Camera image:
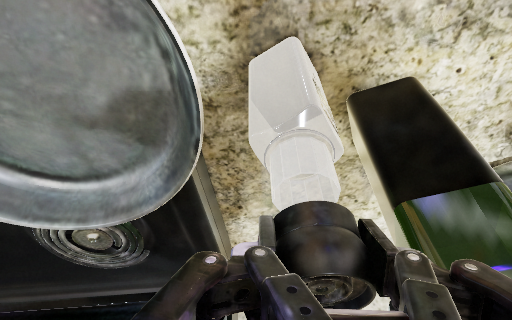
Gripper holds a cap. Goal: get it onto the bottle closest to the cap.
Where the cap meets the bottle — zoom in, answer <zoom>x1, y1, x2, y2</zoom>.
<zoom>190, 110, 400, 320</zoom>
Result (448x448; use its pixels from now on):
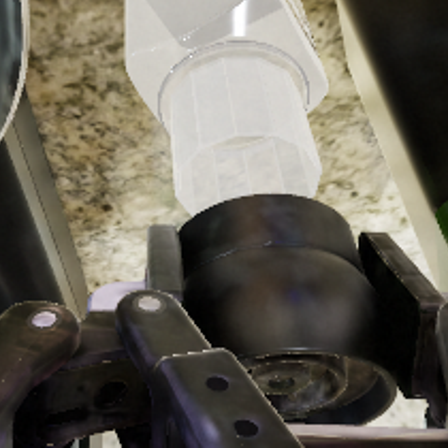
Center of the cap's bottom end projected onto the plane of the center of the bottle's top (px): x=248, y=187
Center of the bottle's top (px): x=246, y=182
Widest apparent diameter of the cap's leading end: 184 px
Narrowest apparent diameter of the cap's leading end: 106 px
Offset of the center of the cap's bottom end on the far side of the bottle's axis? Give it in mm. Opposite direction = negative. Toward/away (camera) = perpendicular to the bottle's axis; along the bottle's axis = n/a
2.2
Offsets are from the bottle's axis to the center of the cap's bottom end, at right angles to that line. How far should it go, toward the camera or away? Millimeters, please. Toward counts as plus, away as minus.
+2.2 mm
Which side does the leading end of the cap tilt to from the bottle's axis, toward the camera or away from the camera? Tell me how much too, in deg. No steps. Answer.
0°
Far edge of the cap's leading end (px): x=268, y=298
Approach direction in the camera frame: [-0.02, -0.67, 0.74]
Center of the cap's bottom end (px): x=260, y=251
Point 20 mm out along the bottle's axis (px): x=257, y=241
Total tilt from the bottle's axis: 1°
